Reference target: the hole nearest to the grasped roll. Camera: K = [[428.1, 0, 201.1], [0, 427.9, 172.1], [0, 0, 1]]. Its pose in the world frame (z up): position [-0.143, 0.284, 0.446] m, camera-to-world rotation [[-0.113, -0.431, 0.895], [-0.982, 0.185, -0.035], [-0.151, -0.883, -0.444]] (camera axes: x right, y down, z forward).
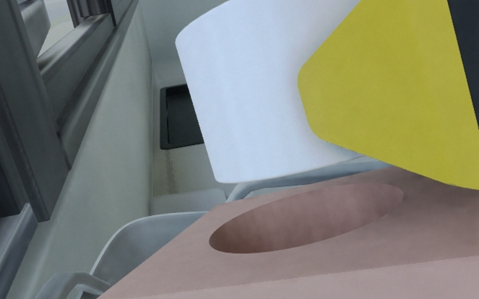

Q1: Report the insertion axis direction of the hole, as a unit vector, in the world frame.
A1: [-0.35, -0.12, -0.93]
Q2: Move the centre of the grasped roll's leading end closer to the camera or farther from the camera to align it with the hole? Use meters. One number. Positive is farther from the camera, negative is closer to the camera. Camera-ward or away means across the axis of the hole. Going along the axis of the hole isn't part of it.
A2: 0.0140
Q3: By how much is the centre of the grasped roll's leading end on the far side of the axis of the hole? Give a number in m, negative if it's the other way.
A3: -0.0140
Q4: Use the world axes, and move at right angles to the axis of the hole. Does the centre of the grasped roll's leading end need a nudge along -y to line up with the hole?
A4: No
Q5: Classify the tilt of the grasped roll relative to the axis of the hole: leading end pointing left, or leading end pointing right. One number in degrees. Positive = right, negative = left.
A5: -1
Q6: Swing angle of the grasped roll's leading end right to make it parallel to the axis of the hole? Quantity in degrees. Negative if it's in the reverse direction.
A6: 1
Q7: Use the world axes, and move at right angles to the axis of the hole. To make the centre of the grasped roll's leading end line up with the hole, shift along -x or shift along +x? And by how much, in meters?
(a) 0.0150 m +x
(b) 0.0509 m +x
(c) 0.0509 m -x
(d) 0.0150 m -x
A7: a
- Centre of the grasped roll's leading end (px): (320, 150)
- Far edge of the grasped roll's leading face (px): (313, 141)
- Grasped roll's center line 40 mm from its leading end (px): (284, 16)
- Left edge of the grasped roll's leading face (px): (217, 178)
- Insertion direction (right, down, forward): [0.30, 0.95, 0.10]
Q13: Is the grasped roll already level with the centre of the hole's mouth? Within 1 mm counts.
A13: No
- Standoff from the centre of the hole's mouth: 0.0208 m
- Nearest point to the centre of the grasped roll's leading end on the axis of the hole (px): (283, 155)
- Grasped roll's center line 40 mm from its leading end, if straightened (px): (282, 16)
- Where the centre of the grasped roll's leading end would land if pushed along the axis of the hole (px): (338, 216)
